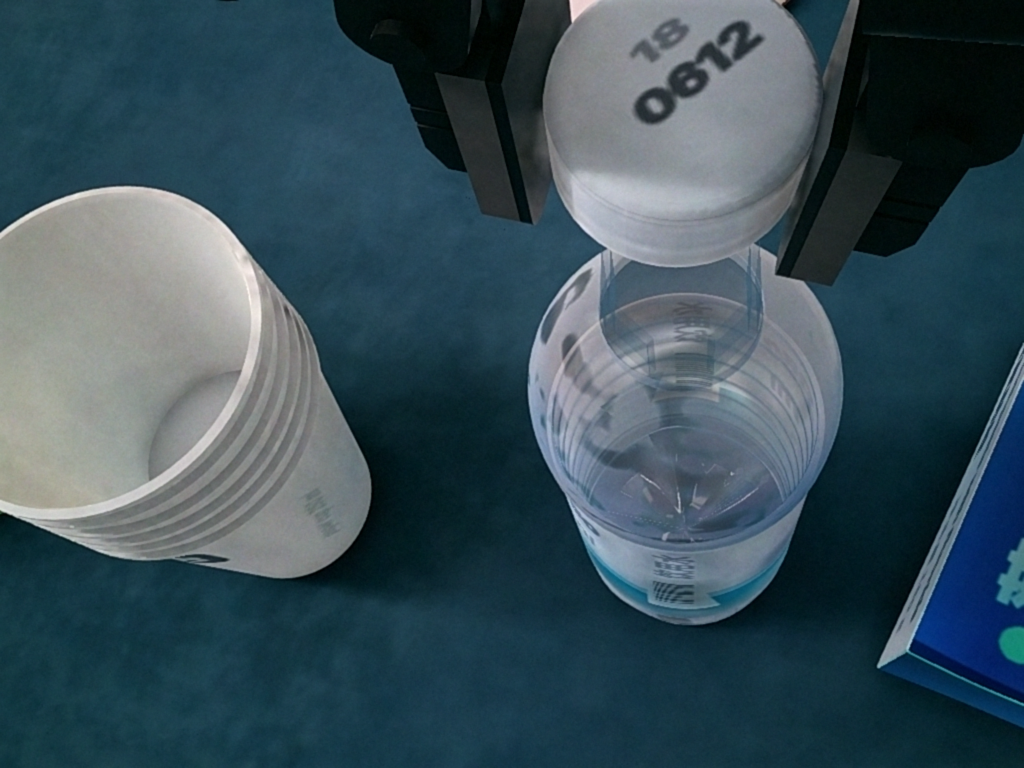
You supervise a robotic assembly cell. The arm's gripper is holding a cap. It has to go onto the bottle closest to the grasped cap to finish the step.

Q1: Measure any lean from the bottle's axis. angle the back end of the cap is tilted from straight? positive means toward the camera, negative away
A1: +7°

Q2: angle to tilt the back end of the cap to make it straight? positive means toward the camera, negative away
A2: -7°

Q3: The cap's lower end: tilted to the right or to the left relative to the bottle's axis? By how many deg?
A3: left, 3°

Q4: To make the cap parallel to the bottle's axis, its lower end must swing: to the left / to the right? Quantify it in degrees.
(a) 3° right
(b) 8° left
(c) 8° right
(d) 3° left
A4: a

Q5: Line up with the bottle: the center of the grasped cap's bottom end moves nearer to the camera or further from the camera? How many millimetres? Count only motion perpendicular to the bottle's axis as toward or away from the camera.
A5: nearer, 0.3 mm

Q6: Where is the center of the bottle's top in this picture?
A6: [679, 271]

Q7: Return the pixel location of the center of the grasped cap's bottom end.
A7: [675, 153]

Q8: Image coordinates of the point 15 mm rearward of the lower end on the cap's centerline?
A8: [682, 92]

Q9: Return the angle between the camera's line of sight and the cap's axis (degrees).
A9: 26°

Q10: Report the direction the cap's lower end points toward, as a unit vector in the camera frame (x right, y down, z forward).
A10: [0.10, 0.25, 0.96]

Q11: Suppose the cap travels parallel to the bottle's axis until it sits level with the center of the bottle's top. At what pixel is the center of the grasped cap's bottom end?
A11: [678, 269]
